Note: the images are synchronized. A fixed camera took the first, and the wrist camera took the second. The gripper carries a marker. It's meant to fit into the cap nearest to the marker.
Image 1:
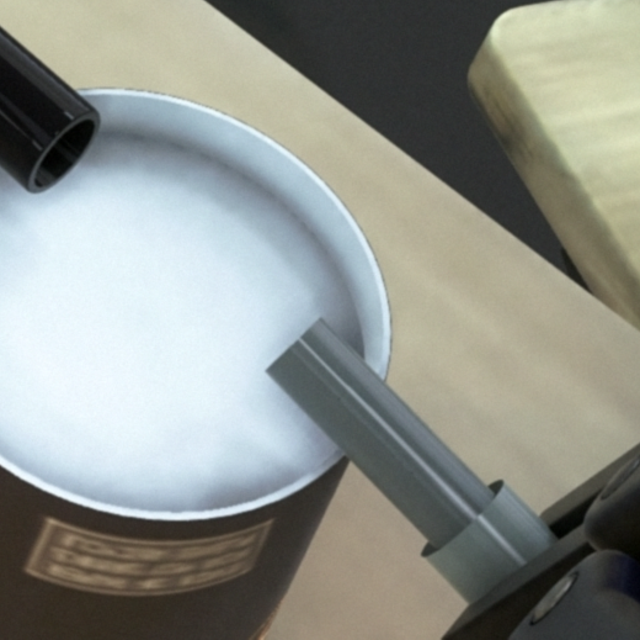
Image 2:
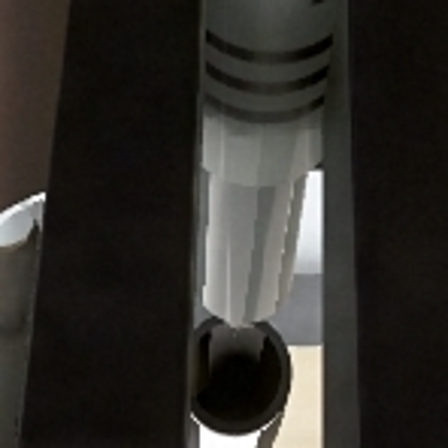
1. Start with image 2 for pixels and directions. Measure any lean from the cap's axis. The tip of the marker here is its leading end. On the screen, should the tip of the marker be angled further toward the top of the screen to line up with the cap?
Yes

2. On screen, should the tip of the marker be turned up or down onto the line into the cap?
up

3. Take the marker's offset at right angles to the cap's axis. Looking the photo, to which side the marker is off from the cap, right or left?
Left

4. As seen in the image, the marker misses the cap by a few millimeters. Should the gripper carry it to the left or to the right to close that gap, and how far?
To the right, 0.7 mm
